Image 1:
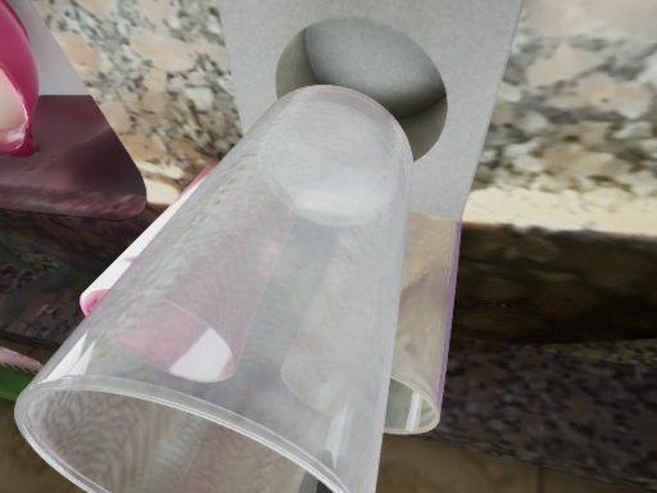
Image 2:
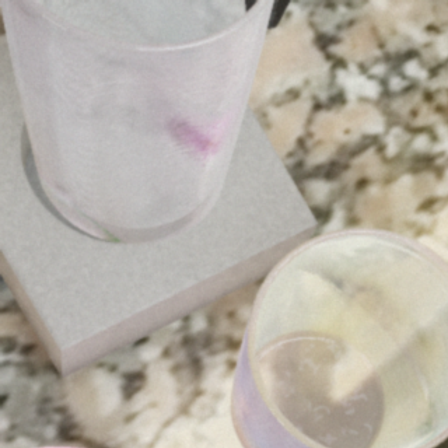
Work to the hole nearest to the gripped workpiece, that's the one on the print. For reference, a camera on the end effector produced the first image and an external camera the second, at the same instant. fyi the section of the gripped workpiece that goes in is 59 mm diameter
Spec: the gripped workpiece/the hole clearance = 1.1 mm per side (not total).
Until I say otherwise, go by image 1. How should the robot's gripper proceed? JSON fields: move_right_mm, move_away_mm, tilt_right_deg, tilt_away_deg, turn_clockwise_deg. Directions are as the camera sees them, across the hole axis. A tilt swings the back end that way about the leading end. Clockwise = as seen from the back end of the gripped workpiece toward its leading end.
{"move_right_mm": -0.3, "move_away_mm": -11.3, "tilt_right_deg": 0, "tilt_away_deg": 10, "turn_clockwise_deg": 0}
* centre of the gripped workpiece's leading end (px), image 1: (333, 159)
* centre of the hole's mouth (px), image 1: (357, 104)
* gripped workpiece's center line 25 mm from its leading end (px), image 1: (314, 202)
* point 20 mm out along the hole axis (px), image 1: (341, 140)
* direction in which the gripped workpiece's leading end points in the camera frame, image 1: [0.24, -0.66, 0.71]
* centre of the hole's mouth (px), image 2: (122, 151)
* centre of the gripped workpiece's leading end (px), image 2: (132, 166)
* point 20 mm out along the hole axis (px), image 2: (124, 129)
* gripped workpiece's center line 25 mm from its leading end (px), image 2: (133, 124)
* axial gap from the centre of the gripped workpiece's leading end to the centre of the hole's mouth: 18 mm
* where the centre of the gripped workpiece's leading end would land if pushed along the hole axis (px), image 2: (130, 185)
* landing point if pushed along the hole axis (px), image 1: (348, 127)
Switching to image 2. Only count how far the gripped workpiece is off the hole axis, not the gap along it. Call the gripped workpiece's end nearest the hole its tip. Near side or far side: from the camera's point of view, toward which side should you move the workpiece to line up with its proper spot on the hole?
Far side
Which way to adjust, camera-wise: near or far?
Far.
